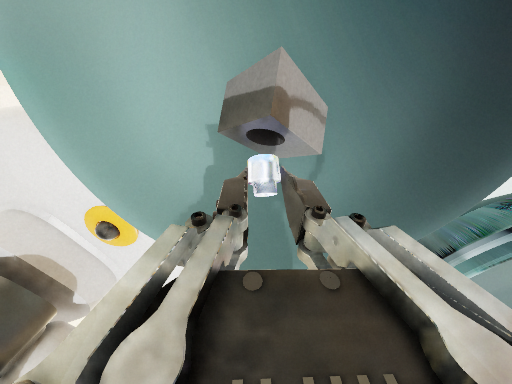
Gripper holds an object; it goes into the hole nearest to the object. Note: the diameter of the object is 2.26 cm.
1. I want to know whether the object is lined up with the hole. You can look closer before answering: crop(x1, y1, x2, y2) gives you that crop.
crop(210, 100, 320, 210)
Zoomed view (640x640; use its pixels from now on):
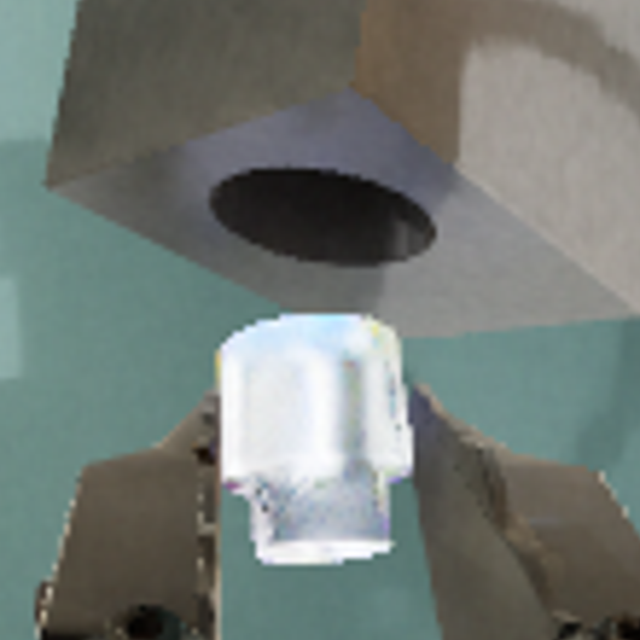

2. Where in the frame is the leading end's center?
(306, 342)

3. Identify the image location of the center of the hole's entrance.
(321, 221)

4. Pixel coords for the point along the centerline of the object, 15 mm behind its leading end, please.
(316, 460)

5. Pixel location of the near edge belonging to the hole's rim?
(330, 170)

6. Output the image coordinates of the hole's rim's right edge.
(435, 240)

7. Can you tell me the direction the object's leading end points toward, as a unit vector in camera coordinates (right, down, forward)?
[-0.07, -0.98, 0.19]

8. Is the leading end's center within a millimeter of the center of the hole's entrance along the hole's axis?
no

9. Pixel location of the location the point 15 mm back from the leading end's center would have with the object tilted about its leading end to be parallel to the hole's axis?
(286, 461)

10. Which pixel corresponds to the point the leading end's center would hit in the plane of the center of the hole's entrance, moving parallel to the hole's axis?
(325, 232)

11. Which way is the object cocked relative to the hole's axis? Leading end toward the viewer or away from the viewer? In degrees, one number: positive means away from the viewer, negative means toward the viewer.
6

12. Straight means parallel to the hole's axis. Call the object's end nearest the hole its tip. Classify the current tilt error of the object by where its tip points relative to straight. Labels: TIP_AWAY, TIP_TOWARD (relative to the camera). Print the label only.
TIP_AWAY

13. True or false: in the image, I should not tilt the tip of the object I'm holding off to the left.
True

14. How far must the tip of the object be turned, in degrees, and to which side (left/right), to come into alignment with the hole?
13 degrees, right

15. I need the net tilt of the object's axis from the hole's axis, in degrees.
15
